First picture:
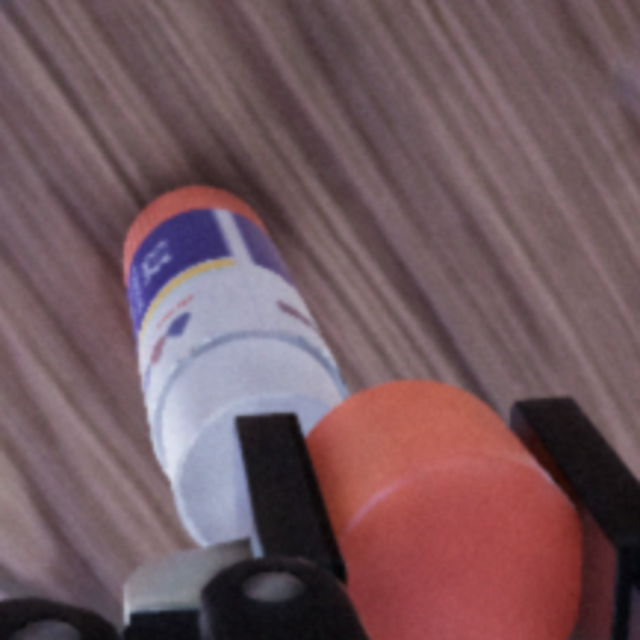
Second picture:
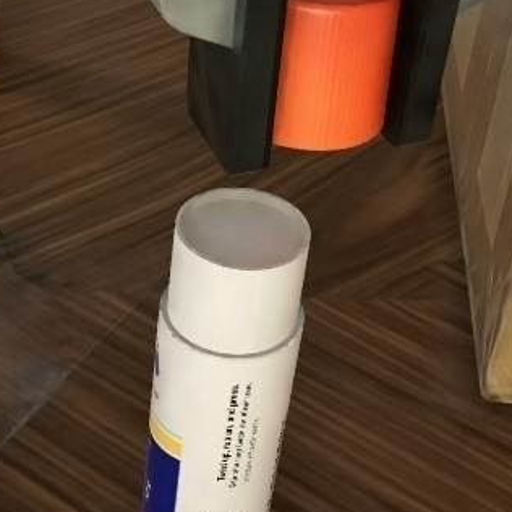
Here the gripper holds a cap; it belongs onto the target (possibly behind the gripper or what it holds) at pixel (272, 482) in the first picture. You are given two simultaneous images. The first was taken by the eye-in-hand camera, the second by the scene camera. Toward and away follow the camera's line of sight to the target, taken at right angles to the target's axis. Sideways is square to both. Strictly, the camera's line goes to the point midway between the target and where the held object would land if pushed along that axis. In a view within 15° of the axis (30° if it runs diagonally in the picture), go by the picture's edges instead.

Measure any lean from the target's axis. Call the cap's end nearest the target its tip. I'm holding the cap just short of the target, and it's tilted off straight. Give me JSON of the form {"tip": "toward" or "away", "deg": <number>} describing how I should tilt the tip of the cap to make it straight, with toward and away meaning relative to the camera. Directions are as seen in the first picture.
{"tip": "toward", "deg": 4}
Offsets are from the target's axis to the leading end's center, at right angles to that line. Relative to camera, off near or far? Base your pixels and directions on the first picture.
Near
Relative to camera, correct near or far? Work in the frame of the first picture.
Far
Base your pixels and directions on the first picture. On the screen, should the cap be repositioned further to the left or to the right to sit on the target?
It should be repositioned further to the left.
